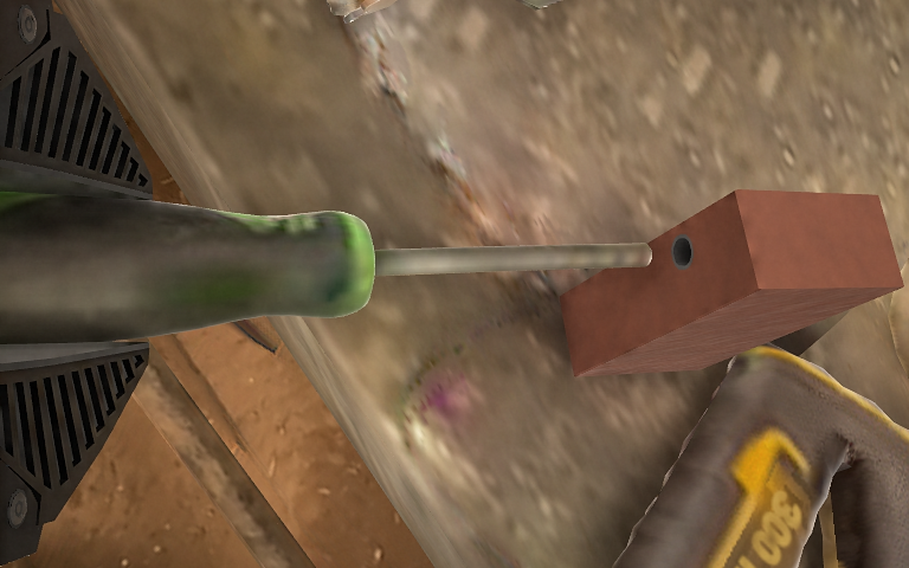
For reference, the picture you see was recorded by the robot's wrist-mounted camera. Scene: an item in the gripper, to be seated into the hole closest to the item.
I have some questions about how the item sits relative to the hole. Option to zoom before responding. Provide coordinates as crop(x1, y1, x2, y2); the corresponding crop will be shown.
crop(530, 150, 720, 340)
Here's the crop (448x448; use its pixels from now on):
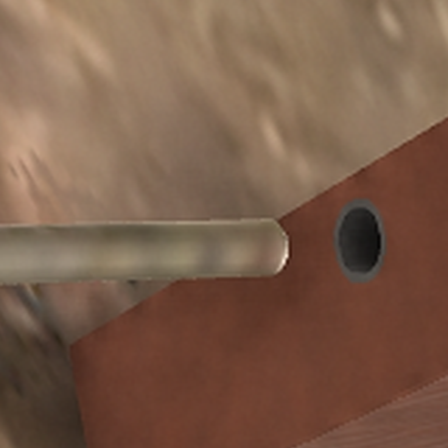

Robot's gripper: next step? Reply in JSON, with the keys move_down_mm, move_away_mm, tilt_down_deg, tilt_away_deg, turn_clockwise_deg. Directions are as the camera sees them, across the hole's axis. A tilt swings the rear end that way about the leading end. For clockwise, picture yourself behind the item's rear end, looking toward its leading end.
{"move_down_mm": -0.7, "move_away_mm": -6.1, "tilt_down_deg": 0, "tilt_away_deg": -4, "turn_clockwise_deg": 0}

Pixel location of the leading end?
[277, 247]

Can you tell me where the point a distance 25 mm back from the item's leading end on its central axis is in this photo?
[52, 248]

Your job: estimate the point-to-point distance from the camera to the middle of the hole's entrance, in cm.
25.7 cm

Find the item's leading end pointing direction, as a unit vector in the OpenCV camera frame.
[0.92, -0.01, 0.39]

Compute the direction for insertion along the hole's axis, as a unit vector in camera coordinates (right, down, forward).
[0.89, -0.01, 0.46]

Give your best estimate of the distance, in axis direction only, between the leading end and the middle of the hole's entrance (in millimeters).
5.3 mm

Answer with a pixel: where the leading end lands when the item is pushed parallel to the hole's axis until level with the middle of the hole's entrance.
[320, 248]

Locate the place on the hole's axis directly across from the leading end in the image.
[316, 240]
